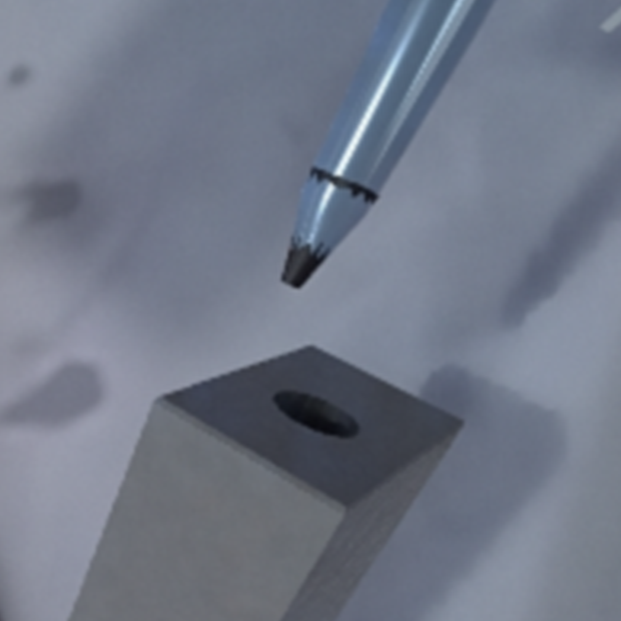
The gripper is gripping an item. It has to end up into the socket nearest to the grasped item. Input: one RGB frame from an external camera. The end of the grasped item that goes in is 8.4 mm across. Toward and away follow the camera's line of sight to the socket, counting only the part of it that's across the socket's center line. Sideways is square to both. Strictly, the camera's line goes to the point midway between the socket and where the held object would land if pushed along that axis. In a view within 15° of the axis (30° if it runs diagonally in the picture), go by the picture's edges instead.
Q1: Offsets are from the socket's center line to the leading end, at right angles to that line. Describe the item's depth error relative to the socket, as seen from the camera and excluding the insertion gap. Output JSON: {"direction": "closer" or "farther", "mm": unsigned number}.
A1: {"direction": "farther", "mm": 2}
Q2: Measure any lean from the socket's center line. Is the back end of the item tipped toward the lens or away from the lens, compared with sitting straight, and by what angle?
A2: Away from the lens, 11°
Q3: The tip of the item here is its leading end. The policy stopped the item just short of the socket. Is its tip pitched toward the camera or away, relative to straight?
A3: Its tip is pitched toward the camera.
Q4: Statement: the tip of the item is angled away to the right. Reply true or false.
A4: false
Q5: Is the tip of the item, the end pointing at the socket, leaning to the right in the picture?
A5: No
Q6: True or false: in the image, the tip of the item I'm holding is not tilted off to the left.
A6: False
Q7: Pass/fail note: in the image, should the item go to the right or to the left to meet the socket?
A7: To the right
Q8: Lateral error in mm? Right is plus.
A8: -8 mm
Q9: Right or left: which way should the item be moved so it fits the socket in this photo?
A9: right
